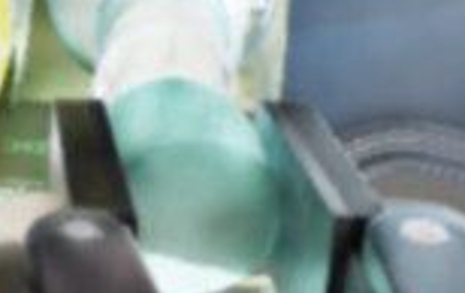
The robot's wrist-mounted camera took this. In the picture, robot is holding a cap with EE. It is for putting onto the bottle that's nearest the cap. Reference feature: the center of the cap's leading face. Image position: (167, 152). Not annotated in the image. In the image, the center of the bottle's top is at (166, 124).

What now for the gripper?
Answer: Swing the cap's back end 8.1° left, pivoting on its leading end. Then push it straight on.
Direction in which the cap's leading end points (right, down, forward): [0.00, -0.42, 0.91]
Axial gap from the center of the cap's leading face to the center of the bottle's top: 10.6 mm
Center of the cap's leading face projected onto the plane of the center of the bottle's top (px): (166, 122)
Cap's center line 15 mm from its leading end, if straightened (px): (169, 200)
